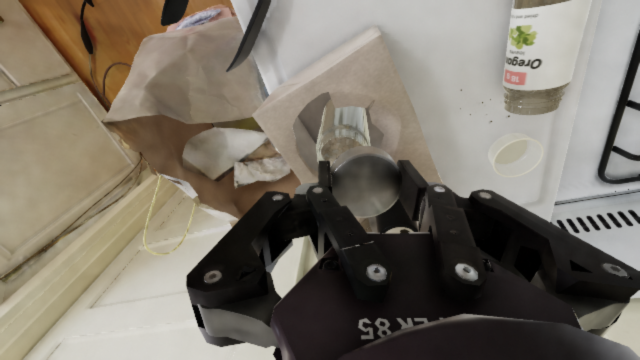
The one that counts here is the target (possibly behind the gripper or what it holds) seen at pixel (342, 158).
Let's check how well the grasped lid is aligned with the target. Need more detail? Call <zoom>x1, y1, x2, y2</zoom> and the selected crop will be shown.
<zoom>250, 90, 410, 250</zoom>
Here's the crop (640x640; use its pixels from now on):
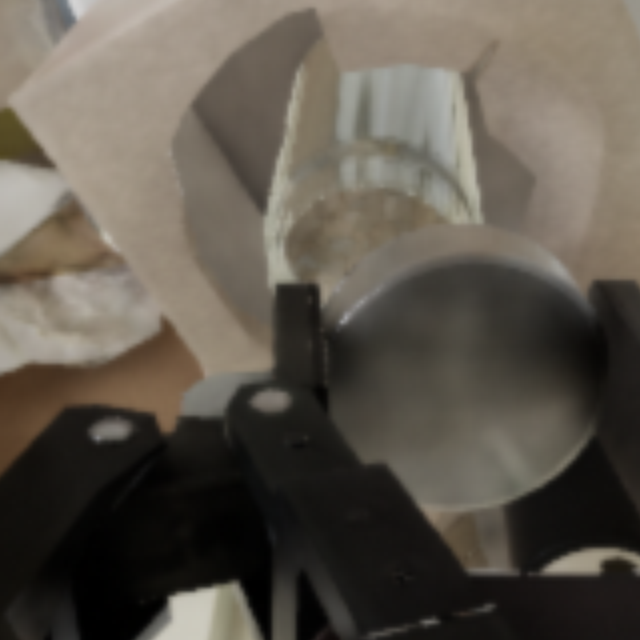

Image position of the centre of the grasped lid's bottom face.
(450, 354)

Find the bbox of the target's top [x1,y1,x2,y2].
[268, 178, 475, 358]

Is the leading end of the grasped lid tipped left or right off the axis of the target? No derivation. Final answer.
left

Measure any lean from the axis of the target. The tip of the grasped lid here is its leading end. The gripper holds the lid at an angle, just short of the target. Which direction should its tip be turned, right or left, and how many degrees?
Right, 6.7 degrees

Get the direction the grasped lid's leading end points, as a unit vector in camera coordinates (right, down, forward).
[-0.02, -0.44, 0.90]

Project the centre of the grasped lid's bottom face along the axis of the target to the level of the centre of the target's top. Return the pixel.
(443, 260)

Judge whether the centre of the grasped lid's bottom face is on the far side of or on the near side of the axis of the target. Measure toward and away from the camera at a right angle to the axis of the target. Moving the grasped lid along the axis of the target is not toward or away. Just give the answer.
near side

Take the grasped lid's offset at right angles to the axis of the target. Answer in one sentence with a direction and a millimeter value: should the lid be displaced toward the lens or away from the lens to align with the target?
It should be displaced 2.3 mm away from the lens.

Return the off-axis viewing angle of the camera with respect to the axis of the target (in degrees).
30.1°

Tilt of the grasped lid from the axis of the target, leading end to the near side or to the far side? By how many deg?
far side, 8.2°

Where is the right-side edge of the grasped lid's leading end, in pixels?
(589, 343)

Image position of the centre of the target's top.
(370, 273)
